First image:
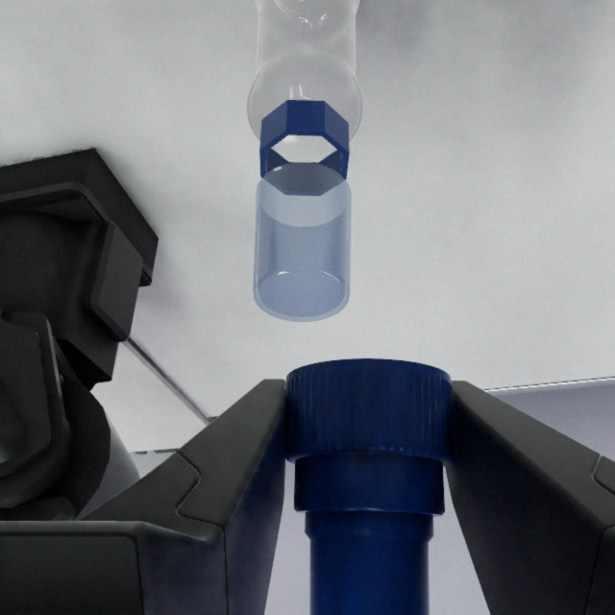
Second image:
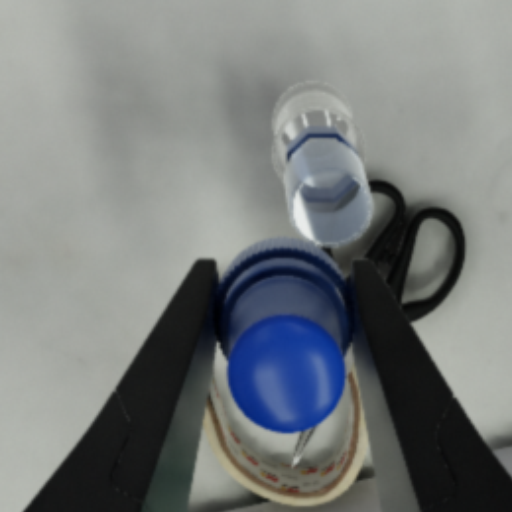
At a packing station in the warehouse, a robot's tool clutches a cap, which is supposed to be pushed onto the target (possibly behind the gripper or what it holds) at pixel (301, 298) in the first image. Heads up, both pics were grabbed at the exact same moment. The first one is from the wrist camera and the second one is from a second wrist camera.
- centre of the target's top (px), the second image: [330, 209]
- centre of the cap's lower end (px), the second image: [283, 302]
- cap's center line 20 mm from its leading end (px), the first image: [368, 501]
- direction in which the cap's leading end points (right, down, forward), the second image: [0.05, -0.01, 1.00]
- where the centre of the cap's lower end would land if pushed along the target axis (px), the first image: [362, 263]
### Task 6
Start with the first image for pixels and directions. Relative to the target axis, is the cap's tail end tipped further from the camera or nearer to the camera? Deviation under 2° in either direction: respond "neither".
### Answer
further
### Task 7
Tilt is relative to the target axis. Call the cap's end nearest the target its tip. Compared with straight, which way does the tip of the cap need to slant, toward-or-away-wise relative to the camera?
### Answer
Away from the camera
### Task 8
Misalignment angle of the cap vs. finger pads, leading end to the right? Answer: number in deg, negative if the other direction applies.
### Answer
+1
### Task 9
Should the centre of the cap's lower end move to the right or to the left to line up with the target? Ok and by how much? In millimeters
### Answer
12.3 mm left
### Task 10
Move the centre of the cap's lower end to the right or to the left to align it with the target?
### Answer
left
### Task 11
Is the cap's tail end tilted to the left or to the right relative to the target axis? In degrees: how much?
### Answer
1° left
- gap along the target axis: 24.9 mm
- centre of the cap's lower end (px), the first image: [367, 379]
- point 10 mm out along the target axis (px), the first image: [300, 339]
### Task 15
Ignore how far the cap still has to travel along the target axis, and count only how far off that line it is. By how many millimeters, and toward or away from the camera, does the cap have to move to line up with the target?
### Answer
11.8 mm away from the camera.
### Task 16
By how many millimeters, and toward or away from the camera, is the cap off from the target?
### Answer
11.8 mm toward the camera.
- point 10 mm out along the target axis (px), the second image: [333, 223]
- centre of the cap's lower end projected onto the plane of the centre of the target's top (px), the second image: [283, 257]
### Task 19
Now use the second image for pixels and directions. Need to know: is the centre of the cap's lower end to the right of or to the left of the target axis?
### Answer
left
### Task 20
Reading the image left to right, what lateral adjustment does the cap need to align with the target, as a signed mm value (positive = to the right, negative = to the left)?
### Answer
+12.7 mm
